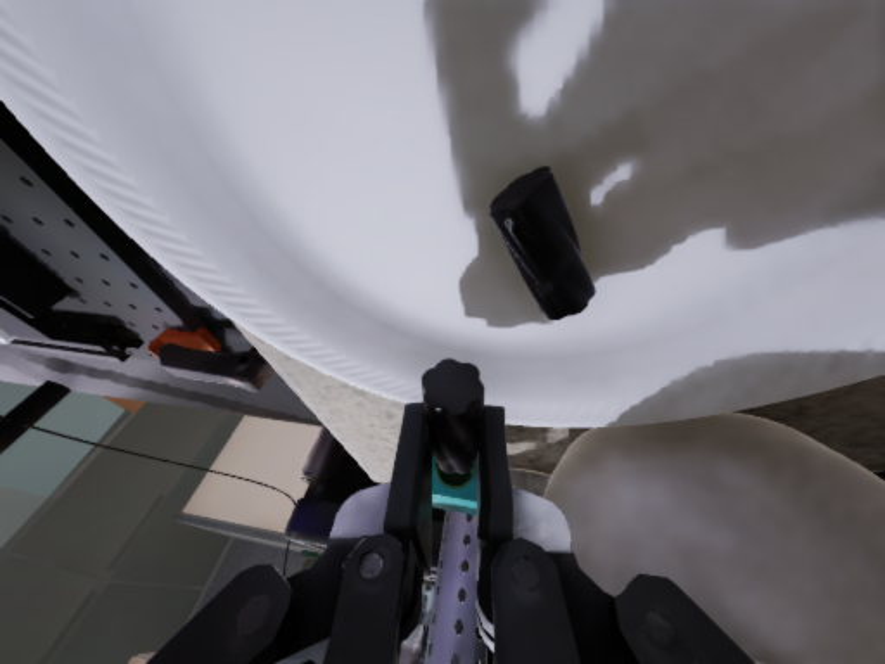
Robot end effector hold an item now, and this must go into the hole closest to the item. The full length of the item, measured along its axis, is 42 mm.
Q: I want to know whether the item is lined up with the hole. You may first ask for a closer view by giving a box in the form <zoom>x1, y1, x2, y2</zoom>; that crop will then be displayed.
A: <zoom>340, 310, 580, 550</zoom>
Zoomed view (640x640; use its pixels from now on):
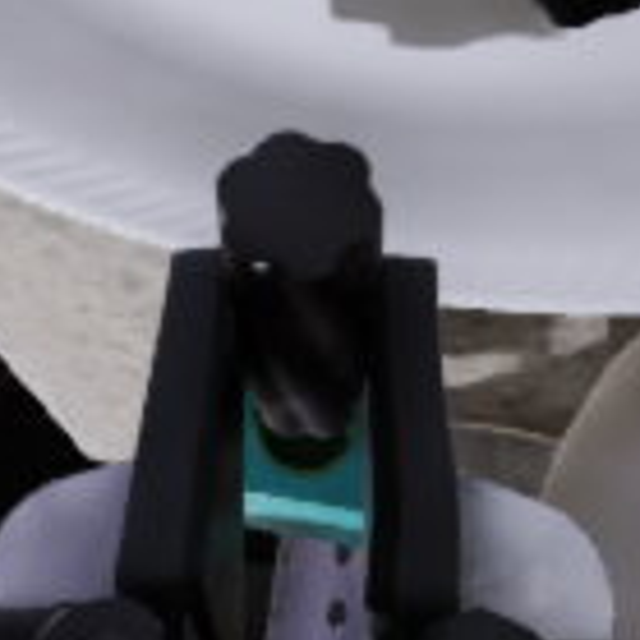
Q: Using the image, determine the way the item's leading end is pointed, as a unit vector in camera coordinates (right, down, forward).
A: [0.07, 0.69, 0.72]
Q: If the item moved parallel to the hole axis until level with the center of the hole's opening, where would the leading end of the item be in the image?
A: [319, 476]
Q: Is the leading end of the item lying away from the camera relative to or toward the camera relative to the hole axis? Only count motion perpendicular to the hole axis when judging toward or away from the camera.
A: Toward
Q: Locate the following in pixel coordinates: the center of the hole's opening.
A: [303, 418]
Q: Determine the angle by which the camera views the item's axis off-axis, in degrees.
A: 22 degrees
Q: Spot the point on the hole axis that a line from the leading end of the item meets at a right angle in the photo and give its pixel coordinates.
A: [286, 311]
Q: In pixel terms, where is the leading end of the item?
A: [306, 379]
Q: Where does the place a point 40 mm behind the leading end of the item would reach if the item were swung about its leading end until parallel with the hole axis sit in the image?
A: [283, 215]
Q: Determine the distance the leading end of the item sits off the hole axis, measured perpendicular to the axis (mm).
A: 9.7 mm
